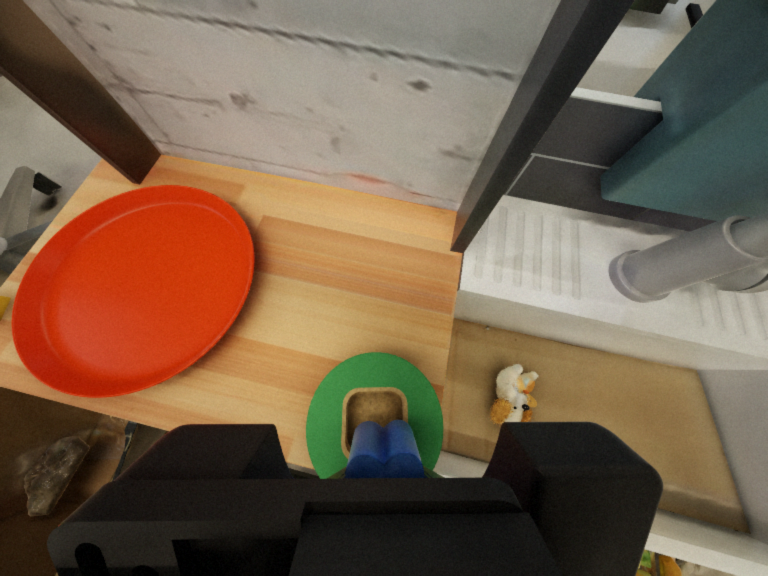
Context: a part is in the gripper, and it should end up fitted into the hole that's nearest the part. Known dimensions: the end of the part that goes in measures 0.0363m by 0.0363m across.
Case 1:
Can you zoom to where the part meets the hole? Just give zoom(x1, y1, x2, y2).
zoom(270, 330, 480, 540)
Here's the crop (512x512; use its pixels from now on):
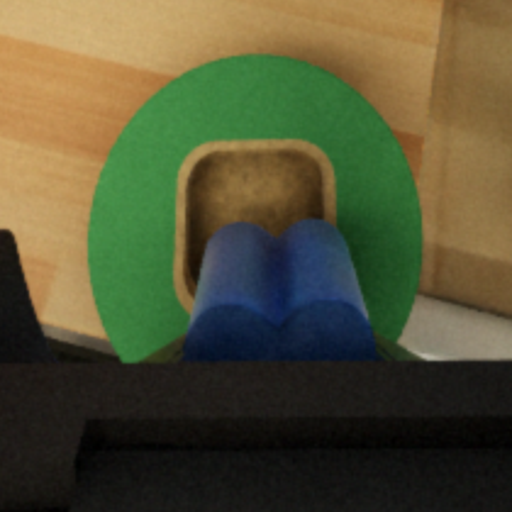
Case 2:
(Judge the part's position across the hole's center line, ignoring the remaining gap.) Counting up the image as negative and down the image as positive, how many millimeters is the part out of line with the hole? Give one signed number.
+14.9 mm
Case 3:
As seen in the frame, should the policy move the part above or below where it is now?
Above
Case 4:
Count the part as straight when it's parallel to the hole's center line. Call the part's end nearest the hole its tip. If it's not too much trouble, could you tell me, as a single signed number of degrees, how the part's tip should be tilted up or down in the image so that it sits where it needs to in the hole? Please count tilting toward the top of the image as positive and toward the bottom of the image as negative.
-10°
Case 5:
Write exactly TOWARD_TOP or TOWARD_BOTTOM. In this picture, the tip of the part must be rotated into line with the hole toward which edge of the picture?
TOWARD_BOTTOM
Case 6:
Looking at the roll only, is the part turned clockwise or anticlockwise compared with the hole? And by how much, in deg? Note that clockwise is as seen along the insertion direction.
Anticlockwise, 1 degree
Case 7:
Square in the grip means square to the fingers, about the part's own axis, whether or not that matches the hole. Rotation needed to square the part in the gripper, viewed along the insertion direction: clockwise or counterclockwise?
Clockwise
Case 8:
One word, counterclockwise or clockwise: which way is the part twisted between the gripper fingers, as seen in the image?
counterclockwise
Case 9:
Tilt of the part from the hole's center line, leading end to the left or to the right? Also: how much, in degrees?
0 degrees
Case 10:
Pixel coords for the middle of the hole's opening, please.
(256, 226)
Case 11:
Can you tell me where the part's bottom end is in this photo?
(277, 297)
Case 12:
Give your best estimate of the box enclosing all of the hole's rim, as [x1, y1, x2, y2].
[181, 148, 330, 312]
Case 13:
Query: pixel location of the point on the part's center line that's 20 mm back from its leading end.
(278, 345)
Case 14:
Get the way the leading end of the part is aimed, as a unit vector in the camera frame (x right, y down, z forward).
[-0.01, 0.16, 0.99]
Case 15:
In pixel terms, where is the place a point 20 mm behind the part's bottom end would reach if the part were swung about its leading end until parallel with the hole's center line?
(279, 327)
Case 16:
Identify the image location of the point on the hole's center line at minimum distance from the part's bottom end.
(256, 230)
